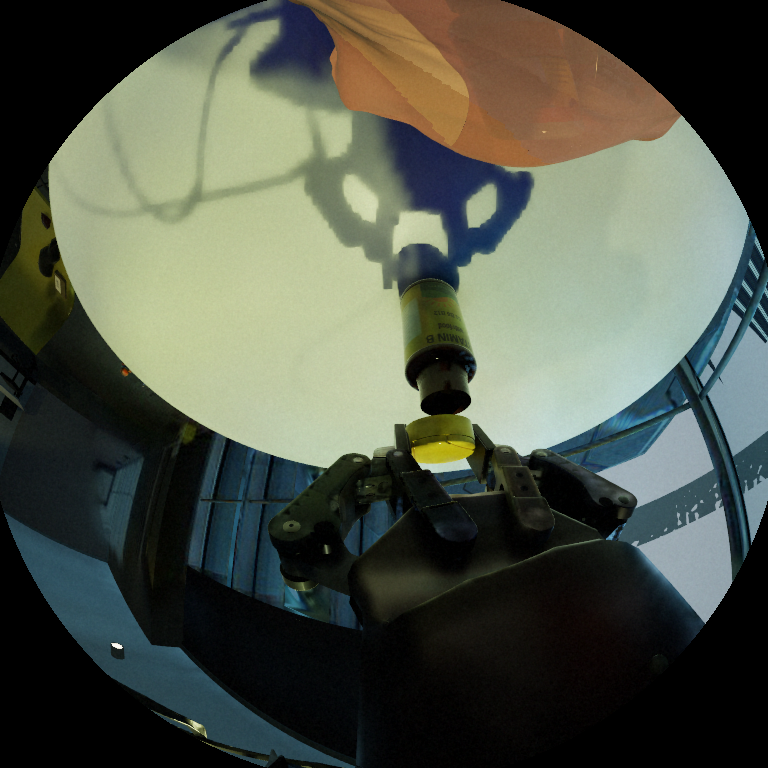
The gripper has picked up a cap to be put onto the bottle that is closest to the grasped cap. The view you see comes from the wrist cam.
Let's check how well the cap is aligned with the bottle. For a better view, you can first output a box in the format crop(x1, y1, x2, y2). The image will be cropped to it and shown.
crop(380, 360, 510, 490)
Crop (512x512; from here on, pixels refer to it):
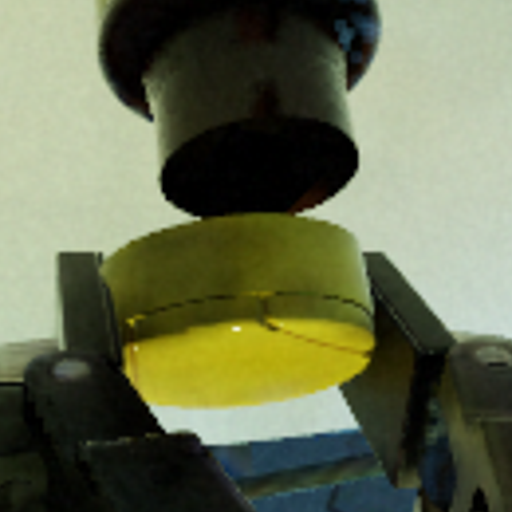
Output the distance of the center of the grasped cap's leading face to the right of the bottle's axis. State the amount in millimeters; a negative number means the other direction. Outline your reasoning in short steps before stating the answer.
Leading end at (230, 268), bottle at (259, 173)
Gap along the axis ≈ 16.7 mm
Pushed straight on, it lands at (220, 173)
Its miss has a component of 39.3 px to the left
Scale that way ≈ 6.33 px/mm
Offset = 39.3 / 6.33 = 6.2 mm
Answer: -6.2
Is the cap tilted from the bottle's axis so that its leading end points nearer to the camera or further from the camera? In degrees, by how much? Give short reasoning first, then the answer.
If it were straight, the cap would be seen about 64° from end-on
It's seen about 69° from end-on
Its back end leans 69 - 64 = 5° further from the camera, so its leading end points nearer to the camera
Answer: nearer, 5 deg
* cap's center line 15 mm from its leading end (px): (239, 364)
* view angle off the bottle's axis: 59 deg
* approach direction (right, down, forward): [0.00, -0.81, 0.59]
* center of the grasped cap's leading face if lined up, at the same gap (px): (272, 268)
